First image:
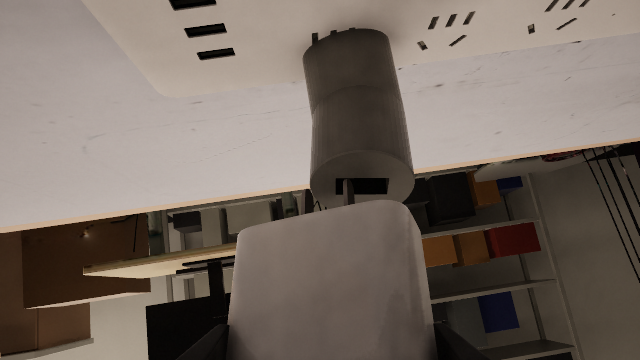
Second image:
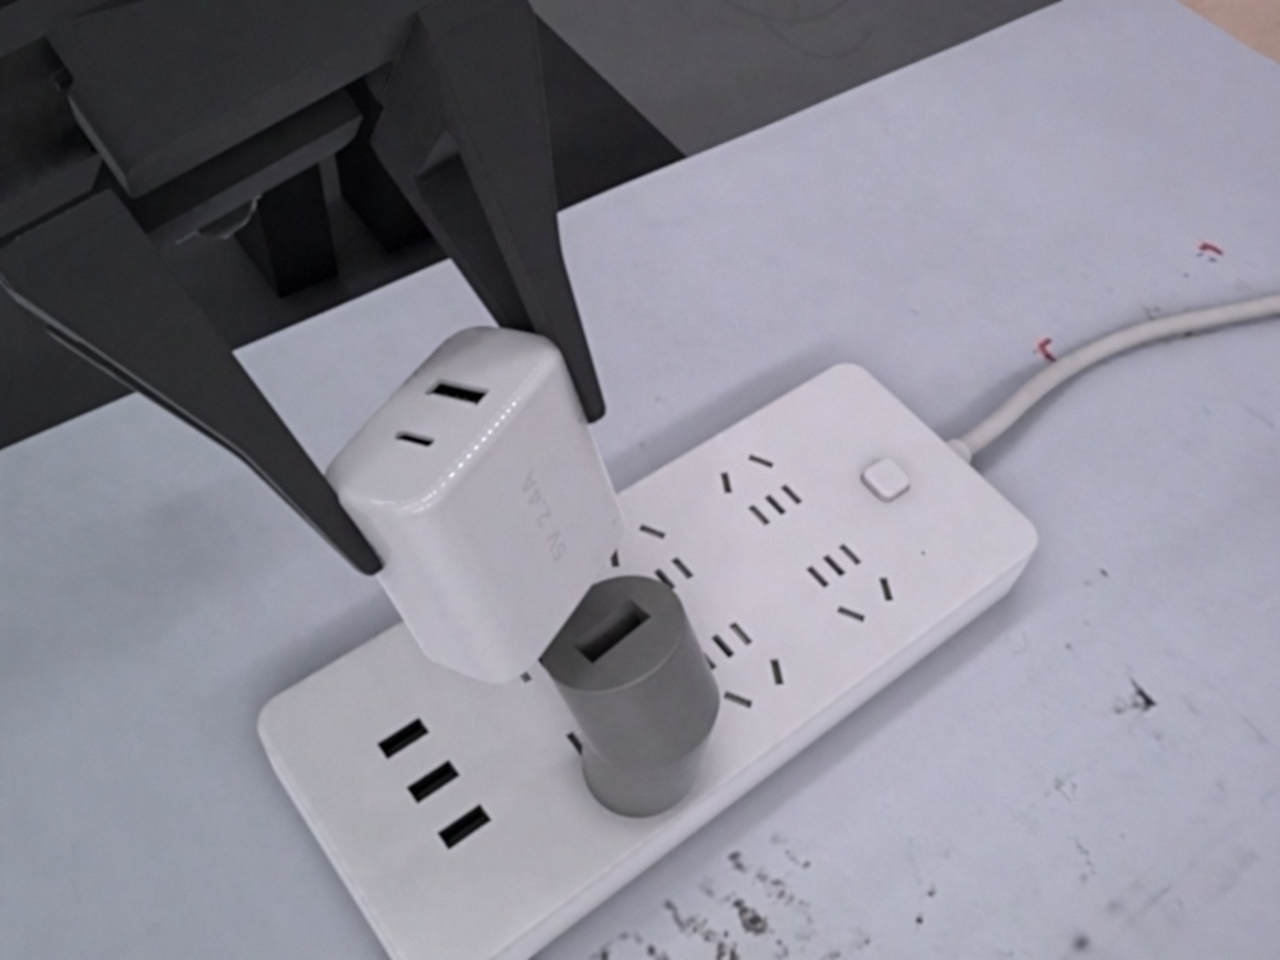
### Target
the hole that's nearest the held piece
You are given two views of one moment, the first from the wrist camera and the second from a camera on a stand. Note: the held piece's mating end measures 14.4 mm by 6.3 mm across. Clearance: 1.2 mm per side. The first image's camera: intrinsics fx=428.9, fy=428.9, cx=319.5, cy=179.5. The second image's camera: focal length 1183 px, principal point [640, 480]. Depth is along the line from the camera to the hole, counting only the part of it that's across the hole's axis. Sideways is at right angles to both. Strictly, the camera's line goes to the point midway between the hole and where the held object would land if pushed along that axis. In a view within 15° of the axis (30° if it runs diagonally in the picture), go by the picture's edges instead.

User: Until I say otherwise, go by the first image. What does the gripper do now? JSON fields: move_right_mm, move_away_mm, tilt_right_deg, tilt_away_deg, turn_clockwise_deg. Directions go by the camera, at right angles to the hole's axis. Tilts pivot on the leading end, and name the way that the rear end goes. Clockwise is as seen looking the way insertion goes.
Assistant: {"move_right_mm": 10.5, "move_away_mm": 6.9, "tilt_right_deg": -1, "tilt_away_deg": -5, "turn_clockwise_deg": 21}
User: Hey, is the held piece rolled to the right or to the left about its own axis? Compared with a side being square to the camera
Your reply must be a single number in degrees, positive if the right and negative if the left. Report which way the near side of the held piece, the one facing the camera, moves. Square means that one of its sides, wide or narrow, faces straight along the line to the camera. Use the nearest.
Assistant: -22.2
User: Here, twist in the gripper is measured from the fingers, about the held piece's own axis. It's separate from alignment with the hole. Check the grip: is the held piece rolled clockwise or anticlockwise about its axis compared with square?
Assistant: anticlockwise
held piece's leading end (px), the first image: [327, 185]
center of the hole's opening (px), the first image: [361, 186]
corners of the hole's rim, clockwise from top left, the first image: [335, 178], [389, 177], [387, 194], [335, 194]
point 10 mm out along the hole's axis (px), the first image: [363, 212]
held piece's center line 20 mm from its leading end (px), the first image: [328, 246]
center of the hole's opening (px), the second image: [611, 630]
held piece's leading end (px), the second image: [550, 632]
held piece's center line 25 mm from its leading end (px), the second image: [513, 557]
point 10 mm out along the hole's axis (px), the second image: [596, 600]
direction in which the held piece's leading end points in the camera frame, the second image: [0.25, 0.69, 0.68]
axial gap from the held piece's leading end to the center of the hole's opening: 4.6 mm
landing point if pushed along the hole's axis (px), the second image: [557, 645]
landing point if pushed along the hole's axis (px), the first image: [327, 173]
